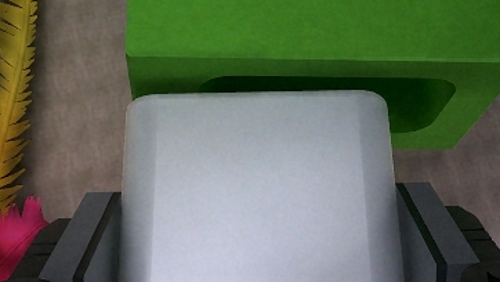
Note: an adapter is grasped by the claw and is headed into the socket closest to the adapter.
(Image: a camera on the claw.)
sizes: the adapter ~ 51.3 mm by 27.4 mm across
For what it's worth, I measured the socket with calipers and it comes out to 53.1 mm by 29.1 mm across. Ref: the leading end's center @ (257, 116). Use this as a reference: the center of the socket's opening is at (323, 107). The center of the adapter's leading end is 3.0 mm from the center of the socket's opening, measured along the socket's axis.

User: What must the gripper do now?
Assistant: Roll the adapter 5° clockwise, as seen from its tail end. Move the adapter 13.8 mm to the right and 3.9 mm further from the camera. Then guide it straight in.

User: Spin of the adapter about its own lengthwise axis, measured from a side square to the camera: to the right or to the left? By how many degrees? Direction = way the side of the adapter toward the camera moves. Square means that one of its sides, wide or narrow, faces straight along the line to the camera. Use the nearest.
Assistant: 0°

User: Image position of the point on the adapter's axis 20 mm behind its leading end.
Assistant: (259, 210)

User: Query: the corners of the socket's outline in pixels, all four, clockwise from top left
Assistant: (198, 75), (465, 78), (425, 133), (196, 132)

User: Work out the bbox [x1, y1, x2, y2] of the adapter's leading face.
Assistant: [122, 85, 390, 142]

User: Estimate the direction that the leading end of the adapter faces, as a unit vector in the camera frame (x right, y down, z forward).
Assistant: [-0.04, -0.90, 0.43]

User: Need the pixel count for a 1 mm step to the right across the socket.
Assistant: 4.7

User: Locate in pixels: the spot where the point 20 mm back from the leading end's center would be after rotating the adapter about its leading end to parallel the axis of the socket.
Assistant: (260, 210)

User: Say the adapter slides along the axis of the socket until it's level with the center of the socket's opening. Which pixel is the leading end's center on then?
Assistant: (257, 102)

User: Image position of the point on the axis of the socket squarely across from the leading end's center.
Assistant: (324, 120)
